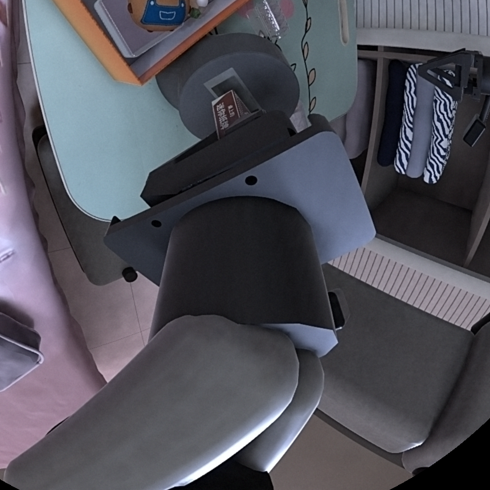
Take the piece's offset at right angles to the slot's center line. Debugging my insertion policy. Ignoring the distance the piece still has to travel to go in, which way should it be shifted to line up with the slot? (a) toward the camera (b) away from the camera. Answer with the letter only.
b
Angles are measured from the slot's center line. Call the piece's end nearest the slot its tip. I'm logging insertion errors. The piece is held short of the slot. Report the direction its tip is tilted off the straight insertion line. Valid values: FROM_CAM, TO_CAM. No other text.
FROM_CAM
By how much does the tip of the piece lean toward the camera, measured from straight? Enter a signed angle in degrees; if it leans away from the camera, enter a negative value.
-2°
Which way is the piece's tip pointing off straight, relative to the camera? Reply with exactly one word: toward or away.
away
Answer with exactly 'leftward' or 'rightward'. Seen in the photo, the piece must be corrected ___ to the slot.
rightward
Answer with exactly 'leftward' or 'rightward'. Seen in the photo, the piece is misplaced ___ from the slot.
leftward
